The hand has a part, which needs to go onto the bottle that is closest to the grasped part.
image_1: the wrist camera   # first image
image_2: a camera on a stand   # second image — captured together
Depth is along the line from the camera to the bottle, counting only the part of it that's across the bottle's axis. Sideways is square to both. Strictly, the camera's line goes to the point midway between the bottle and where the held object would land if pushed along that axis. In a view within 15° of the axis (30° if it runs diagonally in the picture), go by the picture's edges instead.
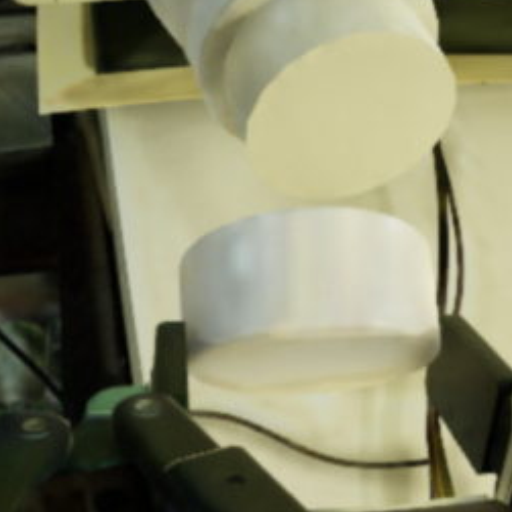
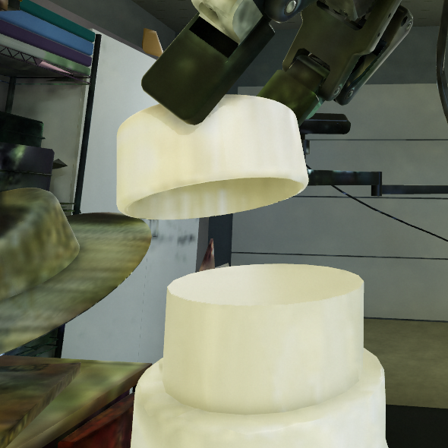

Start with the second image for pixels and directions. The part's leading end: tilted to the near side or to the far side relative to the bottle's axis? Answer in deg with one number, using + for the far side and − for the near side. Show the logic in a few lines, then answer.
If it were straight, the part would be seen about 87° from end-on
It's seen about 101° from end-on
Its back end leans 101 - 87 = 14° to the far side, so its leading end points to the near side
So: -14
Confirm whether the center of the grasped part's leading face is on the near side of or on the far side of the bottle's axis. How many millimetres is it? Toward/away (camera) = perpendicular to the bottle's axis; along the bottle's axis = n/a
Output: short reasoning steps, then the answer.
The second image: leading end at (219, 200), bottle at (269, 280)
The first image: leading end at (304, 262), bottle at (355, 123)
Let g be the gap along the axis, d the offset away from the second image's camera, and s the offset to the right in the second image
s ≈ -16.1 mm
In the second image it looks 26.2 mm out along the axis: 0.98 g + 0.2 d + 0.01 s = 26.2
In the first image it looks -26.0 mm across the axis (right is positive): -0.99 d + 0.13 s = -26.0
Solving: g = 22.0 mm, d = 24.1 mm
So: Far side, 24.1 mm
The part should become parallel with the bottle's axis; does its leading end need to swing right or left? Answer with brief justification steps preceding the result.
Leading end at (219, 200)
20 mm back along its center line: (213, 144)
If it were straight, that would be at (221, 141)
The difference has a component of 9.0 px left
At about 2.99 px/mm, that's 9.0 / 2.99 = 3.0 mm
Its back end leans asin(3.0 / 20) = 9° that way, so its leading end points right
So: Left
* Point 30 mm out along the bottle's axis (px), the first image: (399, 215)
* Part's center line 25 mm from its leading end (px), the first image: (311, 361)
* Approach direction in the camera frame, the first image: [-0.18, -0.80, 0.58]
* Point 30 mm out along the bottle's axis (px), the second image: (272, 177)
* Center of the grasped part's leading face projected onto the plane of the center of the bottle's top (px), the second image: (216, 267)
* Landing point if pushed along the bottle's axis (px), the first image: (281, 196)
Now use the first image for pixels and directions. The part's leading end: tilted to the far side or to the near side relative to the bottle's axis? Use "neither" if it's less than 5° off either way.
Near side
